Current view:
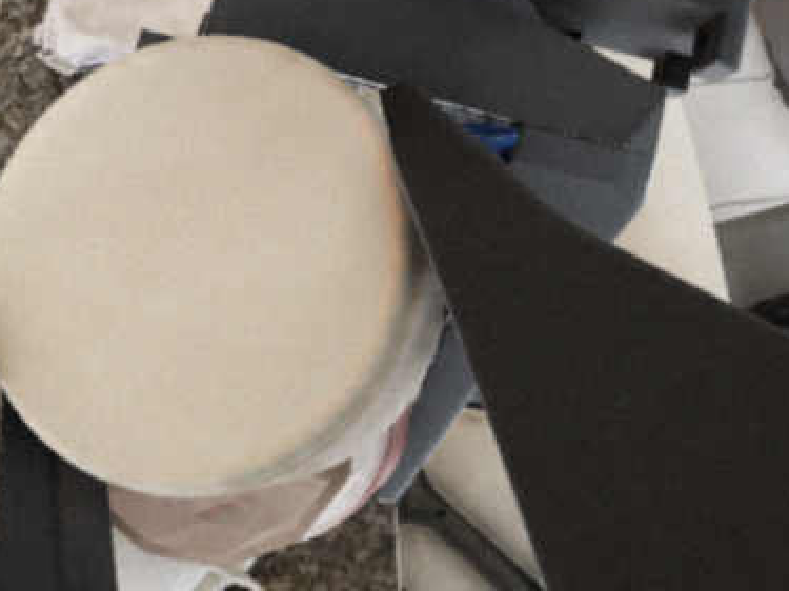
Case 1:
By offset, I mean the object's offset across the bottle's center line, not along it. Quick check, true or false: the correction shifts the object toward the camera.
False
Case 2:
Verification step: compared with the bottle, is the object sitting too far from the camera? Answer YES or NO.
NO
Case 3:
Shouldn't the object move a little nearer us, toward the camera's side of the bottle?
No
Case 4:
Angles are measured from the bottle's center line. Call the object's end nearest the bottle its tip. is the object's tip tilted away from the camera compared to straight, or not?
no
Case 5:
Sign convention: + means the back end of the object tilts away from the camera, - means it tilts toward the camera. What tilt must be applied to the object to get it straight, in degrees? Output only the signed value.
-4
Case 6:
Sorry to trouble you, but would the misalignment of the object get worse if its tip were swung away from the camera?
No
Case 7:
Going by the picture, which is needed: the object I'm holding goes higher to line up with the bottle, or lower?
lower
